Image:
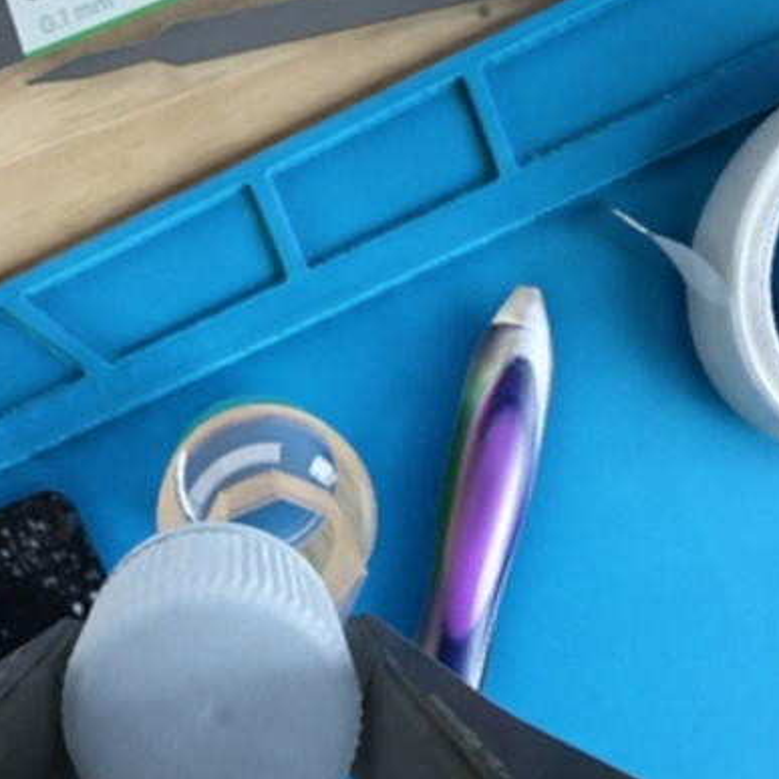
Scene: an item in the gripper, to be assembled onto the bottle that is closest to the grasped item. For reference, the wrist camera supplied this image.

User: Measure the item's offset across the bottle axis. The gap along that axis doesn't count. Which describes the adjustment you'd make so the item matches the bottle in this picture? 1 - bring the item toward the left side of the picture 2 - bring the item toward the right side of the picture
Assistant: 2
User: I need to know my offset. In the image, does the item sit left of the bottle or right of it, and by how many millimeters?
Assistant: Left of it, 10.5 mm
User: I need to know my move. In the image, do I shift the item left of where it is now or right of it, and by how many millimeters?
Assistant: Right of it, 10.5 mm
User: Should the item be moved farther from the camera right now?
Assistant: No
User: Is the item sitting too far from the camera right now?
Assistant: Yes
